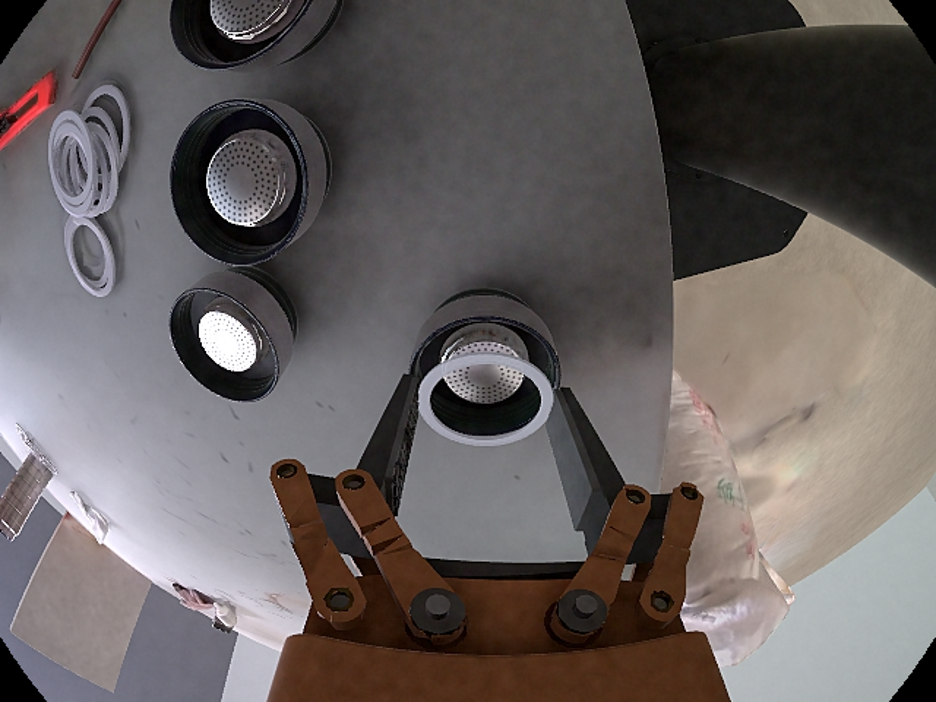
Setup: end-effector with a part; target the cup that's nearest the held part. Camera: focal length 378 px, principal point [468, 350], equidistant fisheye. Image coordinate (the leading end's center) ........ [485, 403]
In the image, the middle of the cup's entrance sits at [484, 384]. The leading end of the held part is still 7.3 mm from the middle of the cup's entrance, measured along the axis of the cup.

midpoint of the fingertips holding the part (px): [485, 397]
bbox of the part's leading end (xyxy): [418, 350, 553, 443]
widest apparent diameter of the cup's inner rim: 145 px
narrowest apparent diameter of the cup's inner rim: 113 px
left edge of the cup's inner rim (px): [411, 386]
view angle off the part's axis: 48°
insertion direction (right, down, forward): [0.02, -0.56, 0.83]
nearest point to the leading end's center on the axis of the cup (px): [485, 394]
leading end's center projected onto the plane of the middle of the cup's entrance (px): [485, 392]
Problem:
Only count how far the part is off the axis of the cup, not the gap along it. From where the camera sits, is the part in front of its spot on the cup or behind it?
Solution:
behind
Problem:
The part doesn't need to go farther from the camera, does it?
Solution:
No, it doesn't.
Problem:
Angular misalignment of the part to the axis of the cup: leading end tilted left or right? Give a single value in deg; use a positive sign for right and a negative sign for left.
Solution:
1
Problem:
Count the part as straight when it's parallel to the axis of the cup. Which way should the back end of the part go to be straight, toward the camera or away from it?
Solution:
Toward the camera, by 5°.
